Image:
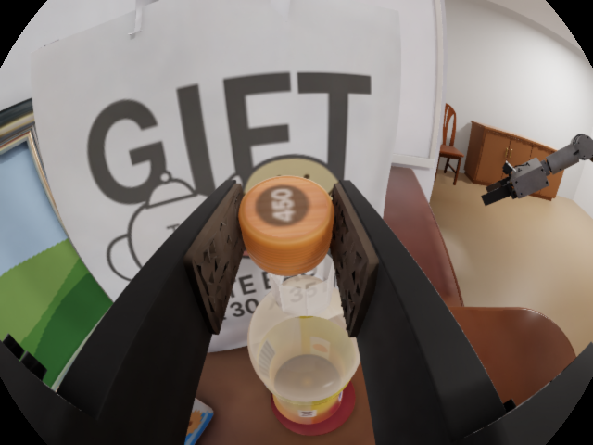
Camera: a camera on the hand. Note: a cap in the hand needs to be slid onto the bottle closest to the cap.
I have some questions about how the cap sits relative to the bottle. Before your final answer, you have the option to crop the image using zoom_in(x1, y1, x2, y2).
zoom_in(240, 180, 390, 330)
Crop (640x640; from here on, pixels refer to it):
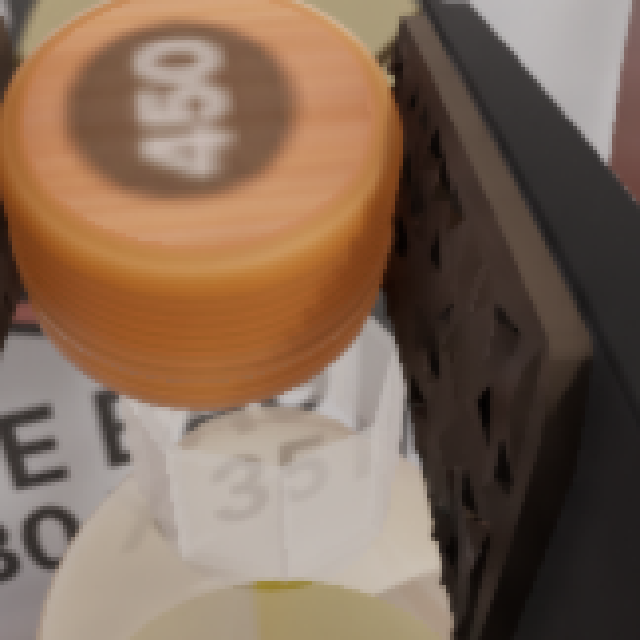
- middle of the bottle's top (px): (264, 368)
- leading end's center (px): (203, 249)
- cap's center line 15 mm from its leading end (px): (197, 137)
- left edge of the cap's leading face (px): (24, 258)
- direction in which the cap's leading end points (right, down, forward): [0.00, 0.63, 0.78]
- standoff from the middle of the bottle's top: 10.2 mm
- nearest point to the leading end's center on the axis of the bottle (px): (260, 281)
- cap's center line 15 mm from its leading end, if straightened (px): (189, 99)
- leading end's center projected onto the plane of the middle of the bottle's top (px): (211, 335)
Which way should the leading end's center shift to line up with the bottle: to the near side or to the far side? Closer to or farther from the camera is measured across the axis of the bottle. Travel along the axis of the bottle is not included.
near side
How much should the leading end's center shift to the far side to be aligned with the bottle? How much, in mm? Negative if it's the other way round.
-5.0
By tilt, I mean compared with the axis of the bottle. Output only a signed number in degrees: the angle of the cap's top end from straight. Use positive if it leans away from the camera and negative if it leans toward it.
-18
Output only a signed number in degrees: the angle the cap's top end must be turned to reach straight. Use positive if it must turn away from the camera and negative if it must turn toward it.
18
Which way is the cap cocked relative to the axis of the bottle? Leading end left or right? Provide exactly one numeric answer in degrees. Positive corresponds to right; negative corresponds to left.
-2
